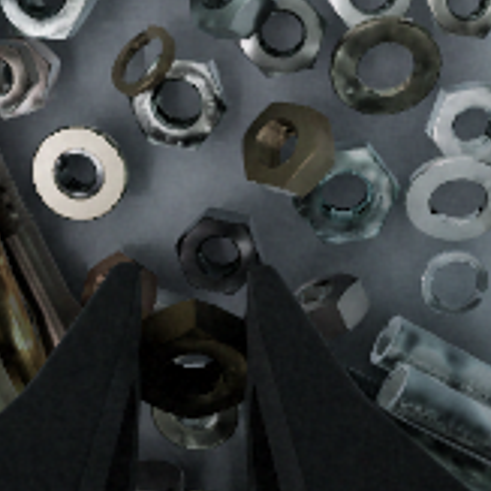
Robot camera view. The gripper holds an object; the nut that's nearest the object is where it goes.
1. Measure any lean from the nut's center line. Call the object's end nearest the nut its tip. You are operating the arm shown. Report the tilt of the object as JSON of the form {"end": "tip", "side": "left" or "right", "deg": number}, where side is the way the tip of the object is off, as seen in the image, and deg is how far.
{"end": "tip", "side": "left", "deg": 12}

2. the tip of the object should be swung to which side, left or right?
right

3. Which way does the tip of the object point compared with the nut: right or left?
Left

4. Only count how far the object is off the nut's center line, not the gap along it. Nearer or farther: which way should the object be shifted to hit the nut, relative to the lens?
Nearer

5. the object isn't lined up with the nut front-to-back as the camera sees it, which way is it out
back, away from the camera

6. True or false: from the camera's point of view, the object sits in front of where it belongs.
False

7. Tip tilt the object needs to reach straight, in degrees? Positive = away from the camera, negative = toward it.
+13°

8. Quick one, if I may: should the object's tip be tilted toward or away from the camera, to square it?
Away

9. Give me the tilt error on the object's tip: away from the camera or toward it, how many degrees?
Toward the camera, 13°
